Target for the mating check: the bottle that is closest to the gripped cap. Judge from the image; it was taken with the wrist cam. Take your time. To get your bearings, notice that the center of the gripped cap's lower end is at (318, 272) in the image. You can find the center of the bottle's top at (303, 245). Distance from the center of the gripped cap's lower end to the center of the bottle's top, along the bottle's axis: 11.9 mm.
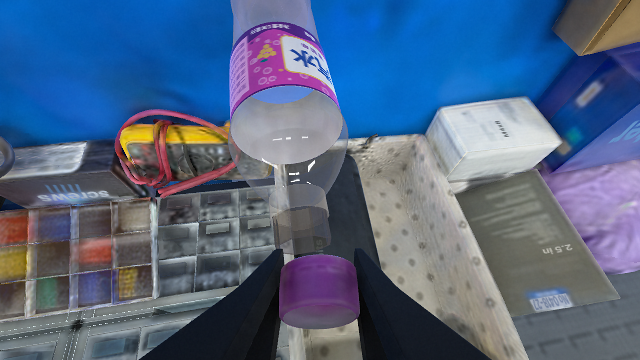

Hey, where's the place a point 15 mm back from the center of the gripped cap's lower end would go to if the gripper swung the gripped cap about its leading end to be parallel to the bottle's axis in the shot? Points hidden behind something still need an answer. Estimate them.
(324, 313)
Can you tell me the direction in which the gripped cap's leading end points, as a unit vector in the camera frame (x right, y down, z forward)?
[-0.03, -0.72, 0.69]
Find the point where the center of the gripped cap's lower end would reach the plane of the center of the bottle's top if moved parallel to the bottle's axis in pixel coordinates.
(313, 244)
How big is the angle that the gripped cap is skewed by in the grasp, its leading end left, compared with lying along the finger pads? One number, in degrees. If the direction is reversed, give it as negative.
+2
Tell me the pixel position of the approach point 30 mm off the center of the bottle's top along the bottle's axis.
(314, 325)
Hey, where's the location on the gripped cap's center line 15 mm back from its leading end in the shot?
(319, 312)
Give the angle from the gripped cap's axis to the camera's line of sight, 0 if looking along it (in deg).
65°
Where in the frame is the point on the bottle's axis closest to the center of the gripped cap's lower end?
(307, 274)
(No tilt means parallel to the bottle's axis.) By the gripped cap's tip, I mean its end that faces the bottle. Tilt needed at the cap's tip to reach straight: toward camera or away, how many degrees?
Toward, 13°
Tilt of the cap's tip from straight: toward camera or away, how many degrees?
Away, 13°
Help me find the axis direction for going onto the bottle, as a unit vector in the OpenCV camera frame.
[-0.16, -0.85, 0.50]
